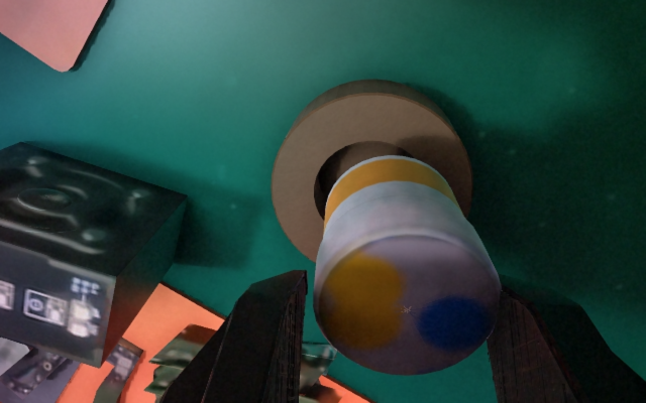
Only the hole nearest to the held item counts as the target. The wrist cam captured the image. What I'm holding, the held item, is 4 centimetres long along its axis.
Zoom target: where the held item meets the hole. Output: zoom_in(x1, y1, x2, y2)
zoom_in(220, 10, 600, 390)
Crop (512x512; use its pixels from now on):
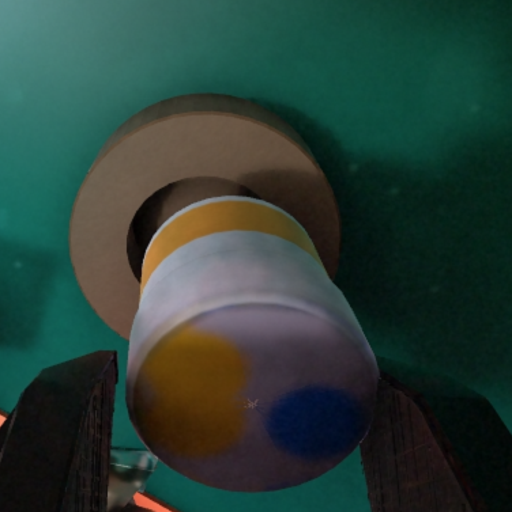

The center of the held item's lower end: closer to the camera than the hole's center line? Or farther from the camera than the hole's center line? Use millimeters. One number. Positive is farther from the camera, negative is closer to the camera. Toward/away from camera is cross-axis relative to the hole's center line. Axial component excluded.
-4

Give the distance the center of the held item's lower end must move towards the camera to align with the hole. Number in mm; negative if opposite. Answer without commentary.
-4

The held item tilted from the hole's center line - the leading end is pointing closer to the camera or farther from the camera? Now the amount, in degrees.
closer, 2.0°
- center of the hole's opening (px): (203, 247)
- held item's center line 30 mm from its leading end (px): (240, 364)
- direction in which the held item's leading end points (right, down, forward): [0.06, -0.43, 0.90]
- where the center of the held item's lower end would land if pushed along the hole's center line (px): (224, 229)
